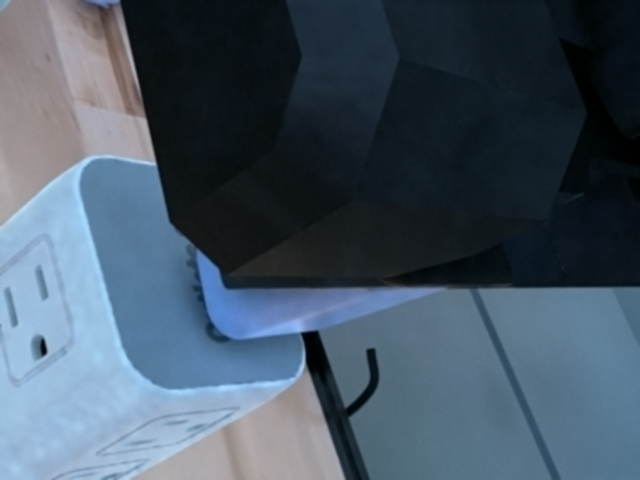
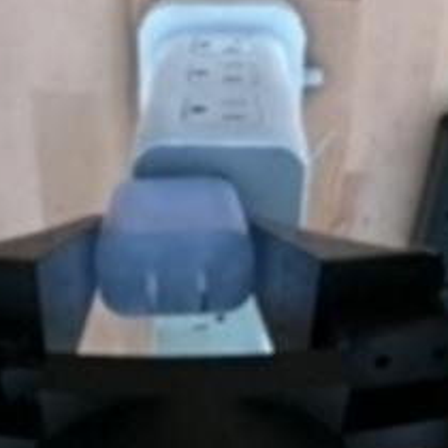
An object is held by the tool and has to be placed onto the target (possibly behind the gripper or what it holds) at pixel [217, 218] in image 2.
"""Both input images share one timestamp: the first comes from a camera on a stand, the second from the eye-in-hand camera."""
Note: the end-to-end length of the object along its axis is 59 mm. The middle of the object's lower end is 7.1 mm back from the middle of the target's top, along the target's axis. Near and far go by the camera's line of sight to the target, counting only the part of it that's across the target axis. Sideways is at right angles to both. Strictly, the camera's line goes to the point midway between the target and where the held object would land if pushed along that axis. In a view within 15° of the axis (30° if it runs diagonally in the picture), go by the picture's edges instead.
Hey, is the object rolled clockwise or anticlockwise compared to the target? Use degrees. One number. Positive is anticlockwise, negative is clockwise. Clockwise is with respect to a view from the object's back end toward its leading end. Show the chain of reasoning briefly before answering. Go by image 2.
Across its leading end, its midline runs from (109, 217) to (236, 211)
Matched to the target, that would run from (109, 215) to (236, 214)
So it's rolled about 2° anticlockwise
=> 2
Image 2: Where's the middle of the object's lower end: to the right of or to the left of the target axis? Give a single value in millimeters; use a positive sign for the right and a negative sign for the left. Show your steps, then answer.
Leading end at (172, 215), target at (217, 218)
Gap along the axis ≈ 7.1 mm
Pushed straight on, it lands at (174, 204)
Its miss has a component of 44.5 px to the left
Scale that way ≈ 2.95 px/mm
Offset = 44.5 / 2.95 = 15.1 mm
=> -15.1
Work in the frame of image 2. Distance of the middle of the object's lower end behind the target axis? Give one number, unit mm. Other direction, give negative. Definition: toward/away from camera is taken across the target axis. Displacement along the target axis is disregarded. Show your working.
Image 2: leading end at (172, 215), target at (217, 218)
Image 1: leading end at (268, 280), target at (198, 271)
Let g be the gap along the axis, d the offset away from image 2's camera, and s the offset to the right in image 2
s ≈ -15.1 mm
In image 2 it looks -0.6 mm out along the axis: 0.56 g + 0.83 d + 0.05 s = -0.6
In image 1 it looks 11.6 mm across the axis (down is positive): -0.86 d - 0.5 s = 11.6
Solving: g = 7.3 mm, d = -4.7 mm
=> -4.7
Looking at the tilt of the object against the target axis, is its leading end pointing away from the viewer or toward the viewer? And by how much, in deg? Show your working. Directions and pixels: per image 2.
If it were straight, the object would be seen about 34° from end-on
It's seen about 23° from end-on
Its back end leans 34 - 23 = 11° toward the viewer, so its leading end points away from the viewer
=> 11° away
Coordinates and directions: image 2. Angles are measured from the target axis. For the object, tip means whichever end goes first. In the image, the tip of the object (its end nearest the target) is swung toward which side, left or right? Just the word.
left
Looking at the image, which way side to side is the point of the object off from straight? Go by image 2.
Left
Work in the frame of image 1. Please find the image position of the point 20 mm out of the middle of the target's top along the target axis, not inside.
(255, 231)
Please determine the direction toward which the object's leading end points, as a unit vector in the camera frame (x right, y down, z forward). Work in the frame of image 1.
[-0.69, 0.29, 0.66]
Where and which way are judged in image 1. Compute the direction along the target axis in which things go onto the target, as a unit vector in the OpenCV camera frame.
[-0.71, 0.47, 0.53]
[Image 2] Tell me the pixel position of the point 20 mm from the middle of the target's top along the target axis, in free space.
(216, 253)
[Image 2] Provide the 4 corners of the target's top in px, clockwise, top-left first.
(127, 139), (312, 142), (298, 285), (133, 281)
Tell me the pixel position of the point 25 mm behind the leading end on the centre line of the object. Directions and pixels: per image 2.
(174, 247)
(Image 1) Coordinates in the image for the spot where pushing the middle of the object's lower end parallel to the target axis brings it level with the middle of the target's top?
(249, 293)
